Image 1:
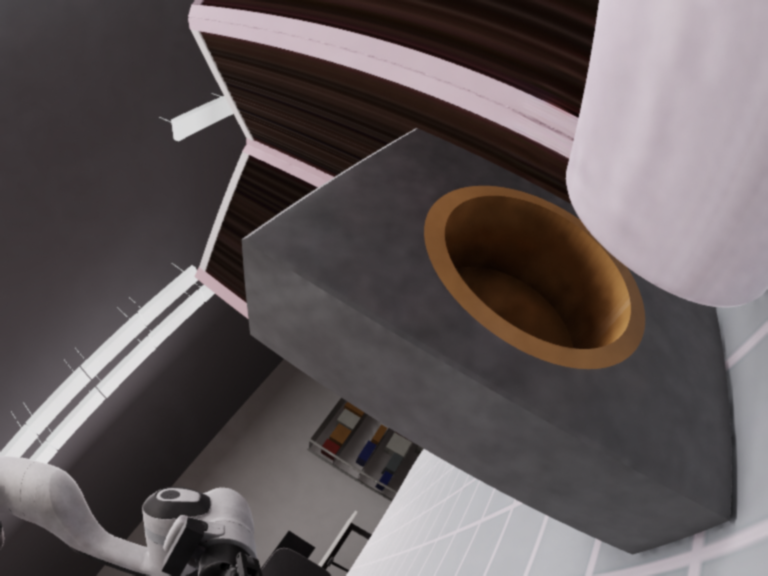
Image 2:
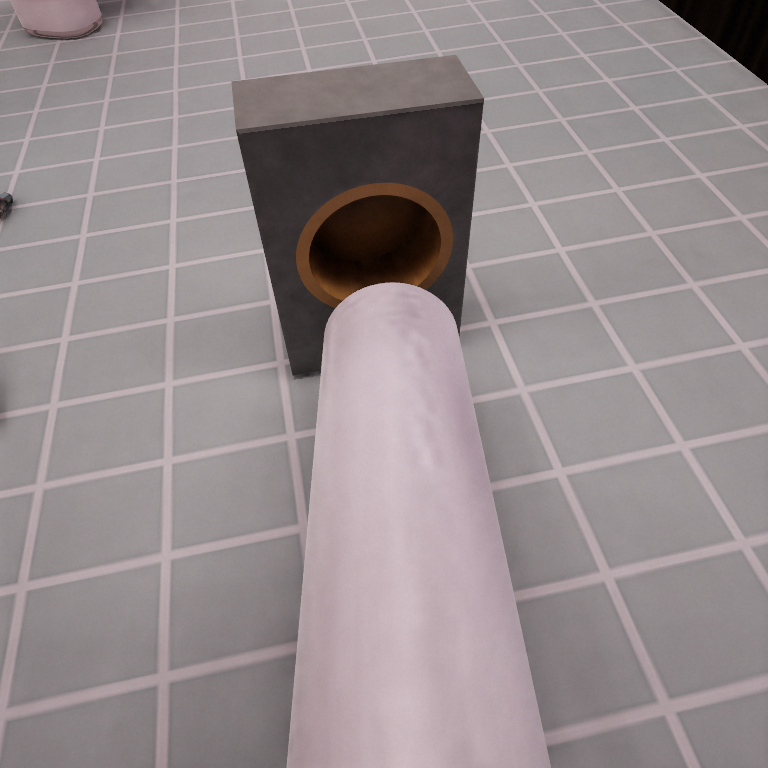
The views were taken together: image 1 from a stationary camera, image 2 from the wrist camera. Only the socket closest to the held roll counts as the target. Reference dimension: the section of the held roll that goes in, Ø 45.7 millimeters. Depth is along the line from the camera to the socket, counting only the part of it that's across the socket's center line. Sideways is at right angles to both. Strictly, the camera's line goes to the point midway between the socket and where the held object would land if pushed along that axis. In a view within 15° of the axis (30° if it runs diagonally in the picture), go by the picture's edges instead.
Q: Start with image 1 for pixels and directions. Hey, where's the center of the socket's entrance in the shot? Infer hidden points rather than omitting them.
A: (545, 260)

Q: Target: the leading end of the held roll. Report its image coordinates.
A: (673, 216)

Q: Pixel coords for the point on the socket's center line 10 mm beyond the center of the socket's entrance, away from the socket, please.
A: (566, 225)

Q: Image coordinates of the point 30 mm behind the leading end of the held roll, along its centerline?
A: (730, 70)

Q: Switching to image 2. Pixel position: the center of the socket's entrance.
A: (375, 254)

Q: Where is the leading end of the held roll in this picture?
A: (390, 338)

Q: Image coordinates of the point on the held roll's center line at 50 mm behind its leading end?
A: (397, 441)

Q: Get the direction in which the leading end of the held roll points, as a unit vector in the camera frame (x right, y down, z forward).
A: [-0.03, -0.64, 0.77]

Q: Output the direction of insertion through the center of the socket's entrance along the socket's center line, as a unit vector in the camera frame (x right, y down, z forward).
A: [-0.20, -0.76, 0.62]

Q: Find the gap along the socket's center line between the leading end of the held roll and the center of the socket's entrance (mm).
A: 24.1 mm

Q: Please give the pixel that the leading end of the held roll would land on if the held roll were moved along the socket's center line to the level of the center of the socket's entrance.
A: (377, 291)

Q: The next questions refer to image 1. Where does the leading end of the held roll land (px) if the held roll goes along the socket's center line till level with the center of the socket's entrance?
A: (610, 299)

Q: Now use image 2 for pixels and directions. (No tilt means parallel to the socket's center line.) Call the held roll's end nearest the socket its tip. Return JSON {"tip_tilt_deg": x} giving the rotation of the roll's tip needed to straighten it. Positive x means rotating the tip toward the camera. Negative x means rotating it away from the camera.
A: {"tip_tilt_deg": 13}

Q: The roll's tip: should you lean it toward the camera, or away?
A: toward

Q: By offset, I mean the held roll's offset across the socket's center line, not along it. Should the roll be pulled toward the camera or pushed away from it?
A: pulled

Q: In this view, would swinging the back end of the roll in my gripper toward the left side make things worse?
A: Yes

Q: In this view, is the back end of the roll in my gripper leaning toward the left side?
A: Yes
